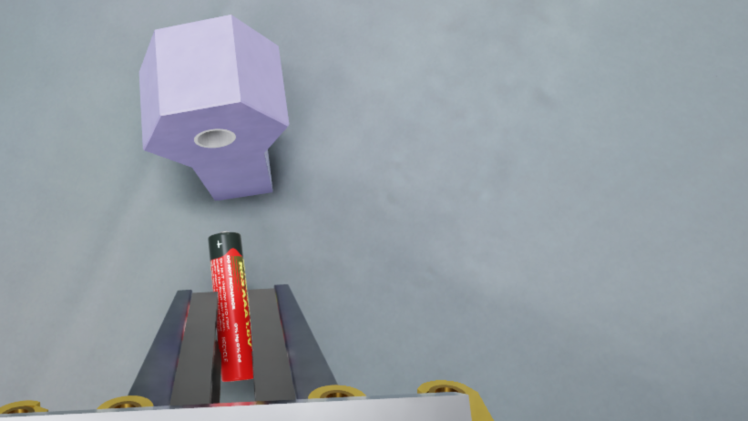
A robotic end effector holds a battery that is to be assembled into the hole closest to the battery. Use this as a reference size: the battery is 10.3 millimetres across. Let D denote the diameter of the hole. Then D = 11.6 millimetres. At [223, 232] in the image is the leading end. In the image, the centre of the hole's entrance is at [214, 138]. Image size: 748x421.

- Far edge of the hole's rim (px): [215, 146]
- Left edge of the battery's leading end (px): [207, 234]
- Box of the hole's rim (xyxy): [197, 130, 232, 146]
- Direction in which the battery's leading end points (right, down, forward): [-0.10, -0.97, 0.24]
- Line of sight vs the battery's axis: 78°
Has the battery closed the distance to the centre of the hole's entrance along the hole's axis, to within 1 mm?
No
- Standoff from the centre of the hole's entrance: 3.22 cm
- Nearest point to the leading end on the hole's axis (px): [223, 232]
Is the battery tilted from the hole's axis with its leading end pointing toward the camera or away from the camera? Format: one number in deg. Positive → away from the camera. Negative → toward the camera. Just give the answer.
-5
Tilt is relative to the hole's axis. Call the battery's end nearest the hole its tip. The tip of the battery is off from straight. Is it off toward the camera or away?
toward
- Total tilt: 5°
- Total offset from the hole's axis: 0.04 cm
